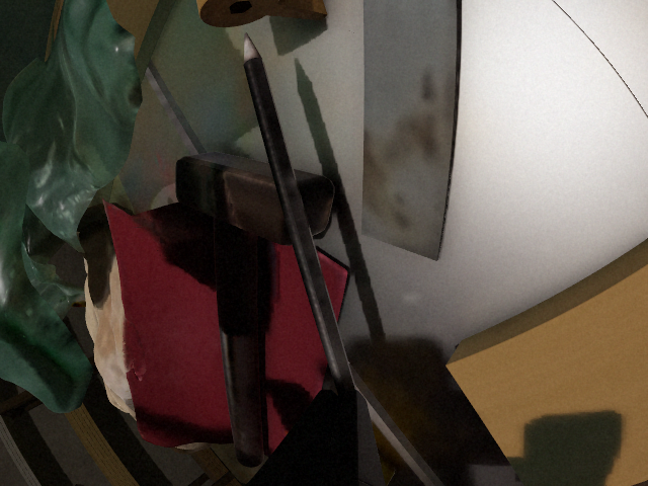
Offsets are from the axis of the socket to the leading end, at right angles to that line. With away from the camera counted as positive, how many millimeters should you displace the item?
-9.4 mm
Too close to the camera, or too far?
Too far.
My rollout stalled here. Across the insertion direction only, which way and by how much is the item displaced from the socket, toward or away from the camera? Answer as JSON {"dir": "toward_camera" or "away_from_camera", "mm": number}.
{"dir": "away_from_camera", "mm": 9.4}
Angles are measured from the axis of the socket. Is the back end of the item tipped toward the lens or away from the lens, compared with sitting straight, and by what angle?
Toward the lens, 4°
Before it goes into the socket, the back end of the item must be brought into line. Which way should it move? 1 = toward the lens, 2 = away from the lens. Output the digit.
2
